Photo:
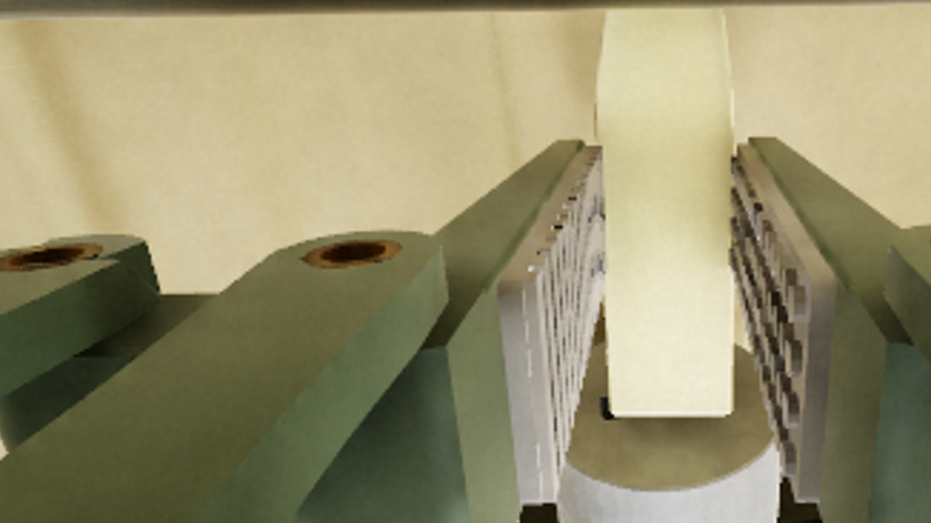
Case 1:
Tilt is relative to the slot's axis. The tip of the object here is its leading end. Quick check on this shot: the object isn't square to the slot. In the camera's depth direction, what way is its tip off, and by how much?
Toward the camera, 15°
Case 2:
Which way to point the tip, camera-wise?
Away from the camera.
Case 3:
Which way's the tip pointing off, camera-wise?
Toward the camera.
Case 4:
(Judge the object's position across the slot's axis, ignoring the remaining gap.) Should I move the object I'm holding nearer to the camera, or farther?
I should move it farther.
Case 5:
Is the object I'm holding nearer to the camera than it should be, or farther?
It's nearer than it should be.
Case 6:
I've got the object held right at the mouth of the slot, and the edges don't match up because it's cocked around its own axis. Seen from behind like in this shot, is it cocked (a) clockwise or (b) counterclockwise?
a
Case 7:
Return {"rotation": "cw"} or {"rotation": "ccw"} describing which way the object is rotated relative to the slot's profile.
{"rotation": "cw"}
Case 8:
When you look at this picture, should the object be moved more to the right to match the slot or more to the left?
left
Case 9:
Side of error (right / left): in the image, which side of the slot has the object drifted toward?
Right
